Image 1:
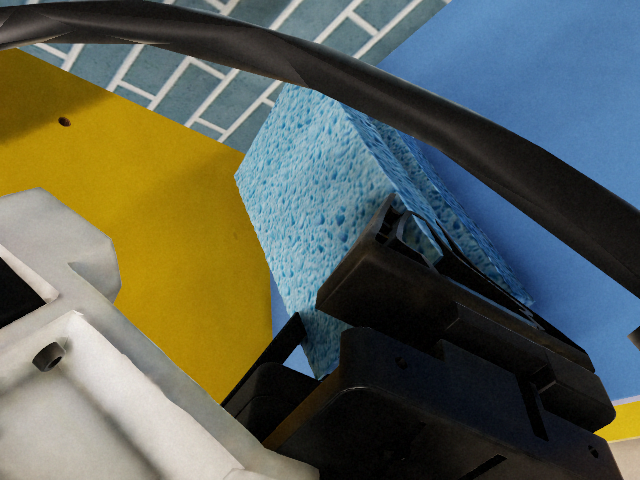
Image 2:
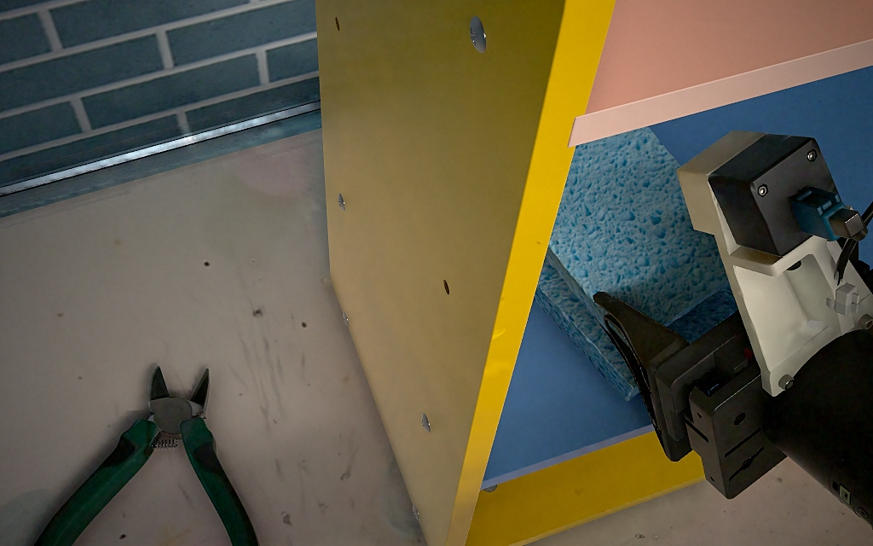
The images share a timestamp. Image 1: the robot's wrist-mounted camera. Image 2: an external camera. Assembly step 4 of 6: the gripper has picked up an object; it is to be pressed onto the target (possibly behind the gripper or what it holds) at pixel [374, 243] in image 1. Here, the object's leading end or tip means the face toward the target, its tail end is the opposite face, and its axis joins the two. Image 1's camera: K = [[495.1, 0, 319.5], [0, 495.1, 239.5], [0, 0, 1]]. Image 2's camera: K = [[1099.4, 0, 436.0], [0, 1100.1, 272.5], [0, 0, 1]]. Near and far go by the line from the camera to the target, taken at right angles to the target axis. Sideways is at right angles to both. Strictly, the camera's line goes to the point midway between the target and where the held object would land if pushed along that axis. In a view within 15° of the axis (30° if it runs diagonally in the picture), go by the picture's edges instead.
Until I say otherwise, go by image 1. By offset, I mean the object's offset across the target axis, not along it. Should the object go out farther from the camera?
No

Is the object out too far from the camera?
Yes

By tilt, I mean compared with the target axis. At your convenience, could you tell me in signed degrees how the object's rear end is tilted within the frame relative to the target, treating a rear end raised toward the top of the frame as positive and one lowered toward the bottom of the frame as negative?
-10°

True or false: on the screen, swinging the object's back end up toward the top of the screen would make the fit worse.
False

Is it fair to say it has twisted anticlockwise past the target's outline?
No

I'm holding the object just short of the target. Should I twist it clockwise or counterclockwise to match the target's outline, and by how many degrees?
Counterclockwise, 2 degrees.
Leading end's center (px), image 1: [335, 209]
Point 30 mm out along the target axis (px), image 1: [324, 224]
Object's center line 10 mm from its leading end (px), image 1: [316, 206]
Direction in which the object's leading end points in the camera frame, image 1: [0.78, 0.09, 0.62]
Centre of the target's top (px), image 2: [606, 255]
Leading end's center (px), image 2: [607, 213]
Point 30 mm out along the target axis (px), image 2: [618, 222]
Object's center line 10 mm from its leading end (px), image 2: [610, 205]
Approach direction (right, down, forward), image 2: [-0.05, 0.49, 0.87]
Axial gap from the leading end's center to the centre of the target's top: 23 mm
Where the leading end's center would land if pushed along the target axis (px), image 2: [598, 239]
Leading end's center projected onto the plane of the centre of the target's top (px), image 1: [371, 225]

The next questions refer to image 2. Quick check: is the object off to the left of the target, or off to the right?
It's off to the left.
